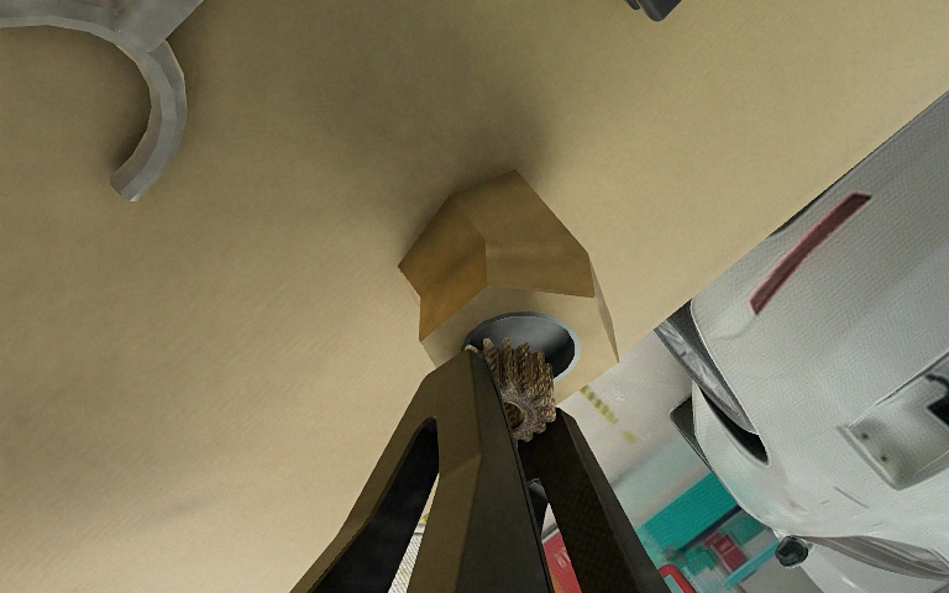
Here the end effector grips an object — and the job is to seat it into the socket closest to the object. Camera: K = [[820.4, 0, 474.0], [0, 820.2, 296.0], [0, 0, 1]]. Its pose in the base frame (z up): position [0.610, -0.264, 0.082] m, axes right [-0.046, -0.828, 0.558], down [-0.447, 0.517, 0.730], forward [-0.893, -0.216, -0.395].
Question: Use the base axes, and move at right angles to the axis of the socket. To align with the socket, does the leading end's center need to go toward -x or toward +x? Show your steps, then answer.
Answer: Move to the right ≈ 4.4 mm, along [0.01, -0.85, 0.53]
Move further from the camera ≈ -3.3 mm, along [-0.95, 0.15, 0.27]
x: 4.4 × 0.01 + -3.3 × -0.95 = 3.2 mm
=> +x
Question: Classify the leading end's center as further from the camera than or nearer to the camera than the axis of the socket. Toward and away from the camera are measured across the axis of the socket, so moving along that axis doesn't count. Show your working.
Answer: Leading end at (500, 375), socket at (520, 353)
Gap along the axis ≈ 2.8 mm
Pushed straight in, it lands at (499, 364)
Its miss has a component of 10.5 px further from the camera
Scale that way ≈ 3.23 px/mm
Offset = 10.5 / 3.23 = 3.3 mm
=> Further
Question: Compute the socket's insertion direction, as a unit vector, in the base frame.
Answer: [-0.31, -0.51, -0.80]
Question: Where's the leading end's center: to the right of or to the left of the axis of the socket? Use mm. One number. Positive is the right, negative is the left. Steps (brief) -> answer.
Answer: Leading end at (500, 375), socket at (520, 353)
Gap along the axis ≈ 2.8 mm
Pushed straight in, it lands at (499, 364)
Its miss has a component of 21.7 px to the left
Scale that way ≈ 4.97 px/mm
Offset = 21.7 / 4.97 = 4.4 mm
=> -4.4
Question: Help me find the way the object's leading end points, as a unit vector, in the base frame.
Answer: [-0.39, -0.50, -0.77]
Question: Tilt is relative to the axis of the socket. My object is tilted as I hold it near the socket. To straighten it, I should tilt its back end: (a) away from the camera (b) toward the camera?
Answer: a
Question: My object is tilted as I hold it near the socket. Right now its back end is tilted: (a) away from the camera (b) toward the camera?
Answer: b
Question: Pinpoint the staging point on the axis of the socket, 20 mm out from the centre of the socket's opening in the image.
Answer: (526, 435)
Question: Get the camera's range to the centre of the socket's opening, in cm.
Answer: 16.5 cm
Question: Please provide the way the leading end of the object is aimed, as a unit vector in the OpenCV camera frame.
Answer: [0.00, -0.64, 0.76]
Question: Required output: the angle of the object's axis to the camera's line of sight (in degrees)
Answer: 46°
